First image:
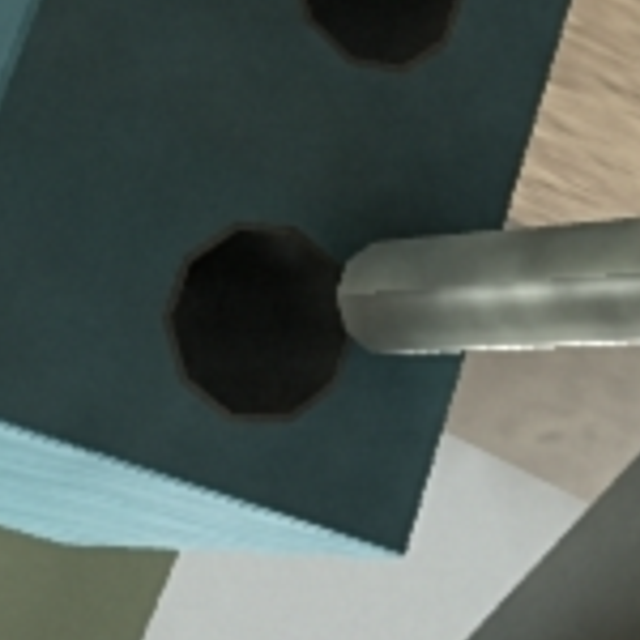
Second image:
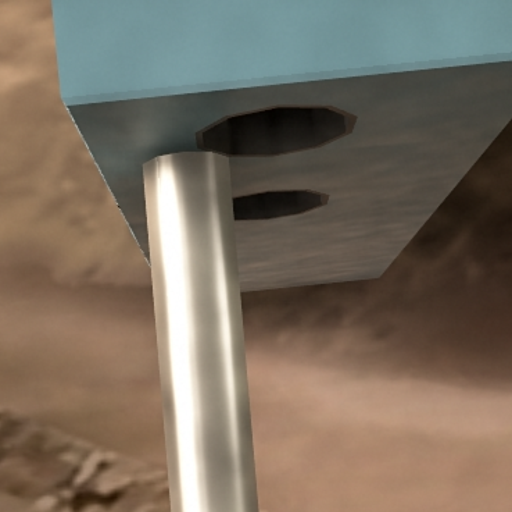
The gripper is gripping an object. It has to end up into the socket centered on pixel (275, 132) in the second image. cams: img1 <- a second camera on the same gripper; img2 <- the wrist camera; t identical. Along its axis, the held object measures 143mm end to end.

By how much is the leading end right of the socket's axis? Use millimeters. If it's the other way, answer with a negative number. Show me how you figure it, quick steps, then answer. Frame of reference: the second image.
Leading end at [186, 164], socket at [275, 132]
Gap along the axis ≈ 0.6 mm
Pushed straight in, it lands at [185, 158]
Its miss has a component of 91.8 px left
Scale that way ≈ 10.23 px/mm
Offset = 91.8 / 10.23 = 9.0 mm
=> -9.0

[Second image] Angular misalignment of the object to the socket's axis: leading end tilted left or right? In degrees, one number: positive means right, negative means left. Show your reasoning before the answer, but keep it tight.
Leading end at [186, 164]
20 mm back along its center line: [203, 363]
If it were straight, that would be at [206, 362]
The difference has a component of 3.6 px left
At about 10.03 px/mm, that's 3.6 / 10.03 = 0.4 mm
Its rear end leans asin(0.4 / 20) = 1° that way, so its leading end points right
=> 1

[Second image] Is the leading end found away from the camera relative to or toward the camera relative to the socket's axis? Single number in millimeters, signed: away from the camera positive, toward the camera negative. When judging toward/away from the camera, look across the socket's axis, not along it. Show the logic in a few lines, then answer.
The second image: leading end at [186, 164], socket at [275, 132]
The first image: leading end at [387, 297], socket at [263, 323]
Let g be the gap along the axis, d the offset away from the second image's camera, and s the offset to the right in the second image
s ≈ -9.0 mm
In the second image it looks 2.0 mm out along the axis: 0.96 g + 0.29 d + 0.01 s = 2.0
In the first image it looks -1.3 mm across the axis (down is positive): -0.92 d - 0.39 s = -1.3
Solving: g = 0.6 mm, d = 5.2 mm
=> 5.2
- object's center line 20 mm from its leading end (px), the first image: [554, 286]
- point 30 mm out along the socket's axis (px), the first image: [516, 306]
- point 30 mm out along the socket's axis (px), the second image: [308, 447]
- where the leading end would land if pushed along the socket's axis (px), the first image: [382, 298]

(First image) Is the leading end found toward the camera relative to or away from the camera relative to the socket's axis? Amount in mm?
away, 10.3 mm

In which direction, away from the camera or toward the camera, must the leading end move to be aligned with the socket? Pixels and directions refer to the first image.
toward
